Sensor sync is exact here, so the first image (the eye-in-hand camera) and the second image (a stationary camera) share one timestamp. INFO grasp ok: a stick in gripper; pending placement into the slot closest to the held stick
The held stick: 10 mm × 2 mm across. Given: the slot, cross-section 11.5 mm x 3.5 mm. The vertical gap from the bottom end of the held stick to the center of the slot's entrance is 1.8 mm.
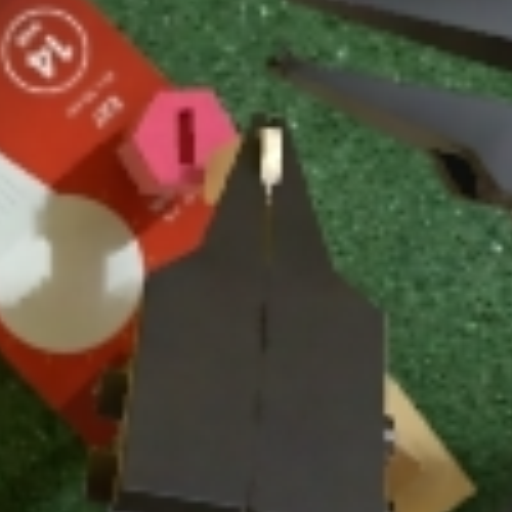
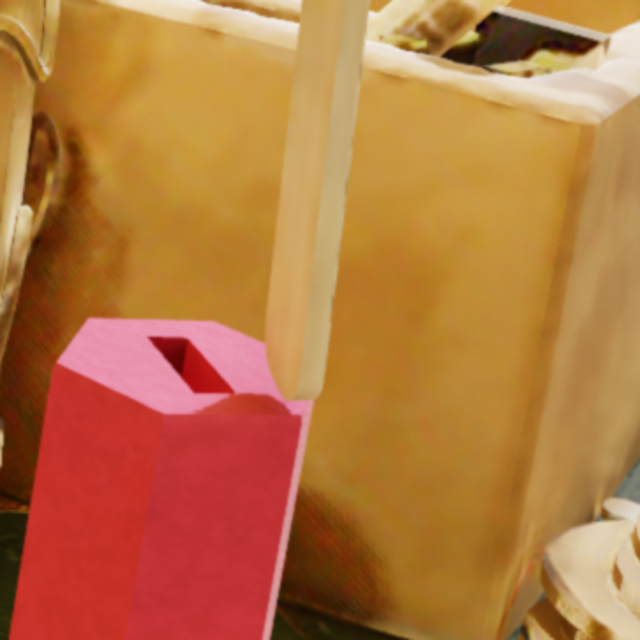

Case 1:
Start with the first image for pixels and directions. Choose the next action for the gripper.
Swing the stick's tail end 5 degrees to the right and 3 degrees toward the top of the picture, pivoting on its leading end. Turn it 7 degrees anticlockwise, as seen from its tail end. Move the stick 4.9 mm to the left and 8.6 mm toward the top of the picture. Then push it straight in.

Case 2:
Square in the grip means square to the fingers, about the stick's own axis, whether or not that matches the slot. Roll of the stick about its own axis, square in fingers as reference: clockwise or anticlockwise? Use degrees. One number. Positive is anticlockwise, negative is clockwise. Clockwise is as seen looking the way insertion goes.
3

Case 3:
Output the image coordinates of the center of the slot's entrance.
(185, 137)

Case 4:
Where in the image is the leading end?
(210, 177)

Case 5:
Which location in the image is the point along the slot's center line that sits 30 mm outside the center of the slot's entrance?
(206, 123)

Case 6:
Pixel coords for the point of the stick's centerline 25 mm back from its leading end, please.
(217, 176)

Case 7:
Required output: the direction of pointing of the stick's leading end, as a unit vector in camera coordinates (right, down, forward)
[0.04, -0.04, 1.00]

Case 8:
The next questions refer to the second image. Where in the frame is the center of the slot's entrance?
(190, 364)

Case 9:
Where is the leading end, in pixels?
(290, 387)

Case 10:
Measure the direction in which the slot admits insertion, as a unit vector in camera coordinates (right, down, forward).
[-0.17, 0.97, 0.17]

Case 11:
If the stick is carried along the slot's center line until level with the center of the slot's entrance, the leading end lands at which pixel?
(286, 409)

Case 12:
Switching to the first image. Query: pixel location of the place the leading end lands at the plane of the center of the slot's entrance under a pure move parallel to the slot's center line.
(208, 178)
